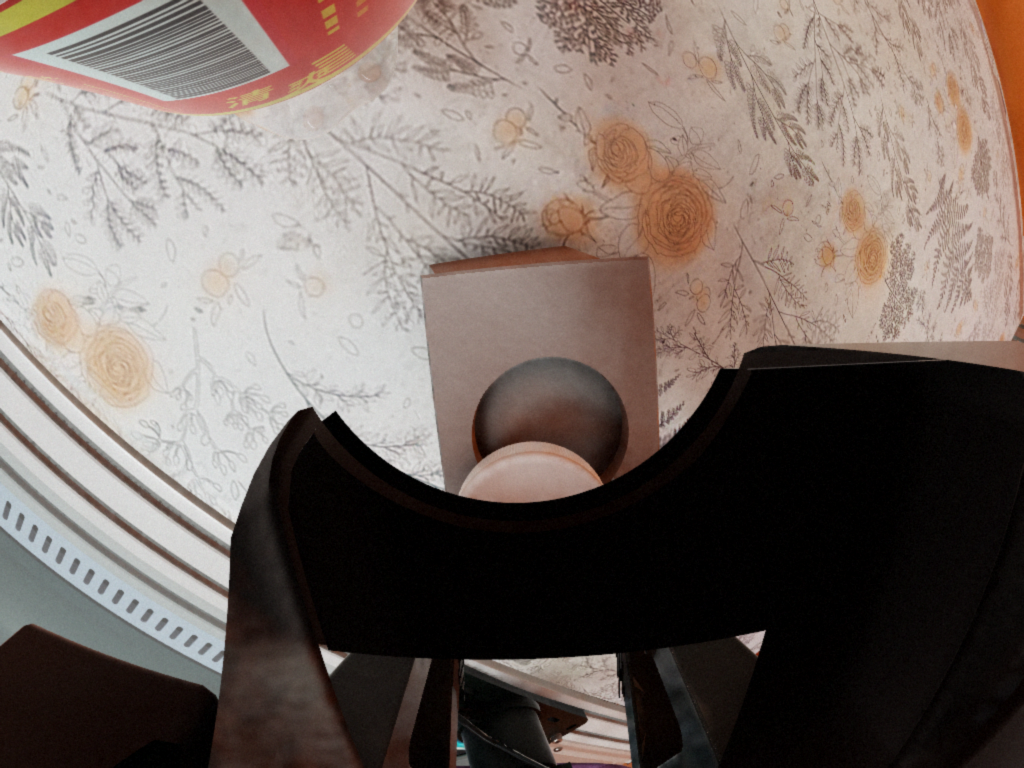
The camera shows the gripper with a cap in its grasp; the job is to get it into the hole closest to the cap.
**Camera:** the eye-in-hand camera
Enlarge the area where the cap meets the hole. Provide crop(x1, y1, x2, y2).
crop(290, 240, 690, 640)
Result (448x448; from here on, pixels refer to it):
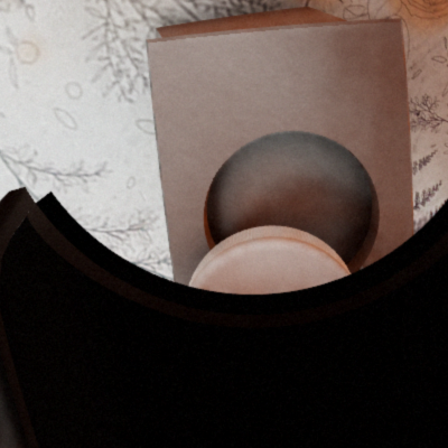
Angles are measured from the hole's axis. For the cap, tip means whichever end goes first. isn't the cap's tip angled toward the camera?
no
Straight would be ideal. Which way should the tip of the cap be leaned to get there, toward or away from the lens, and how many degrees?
Toward the lens, 8°
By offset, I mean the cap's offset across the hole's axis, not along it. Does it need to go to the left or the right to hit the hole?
right
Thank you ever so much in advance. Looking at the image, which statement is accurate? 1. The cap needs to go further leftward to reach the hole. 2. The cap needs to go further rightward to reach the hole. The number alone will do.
2
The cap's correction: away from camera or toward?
Toward the camera.
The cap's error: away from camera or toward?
Away from the camera.
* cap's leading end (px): (271, 310)
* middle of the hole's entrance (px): (292, 219)
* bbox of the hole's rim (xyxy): [204, 131, 379, 301]
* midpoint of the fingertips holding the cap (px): (272, 323)
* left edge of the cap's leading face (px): (187, 320)
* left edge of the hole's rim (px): (204, 231)
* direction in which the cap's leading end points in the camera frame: [0.02, -0.01, 1.00]
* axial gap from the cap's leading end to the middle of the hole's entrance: 10.1 mm
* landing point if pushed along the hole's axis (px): (270, 293)
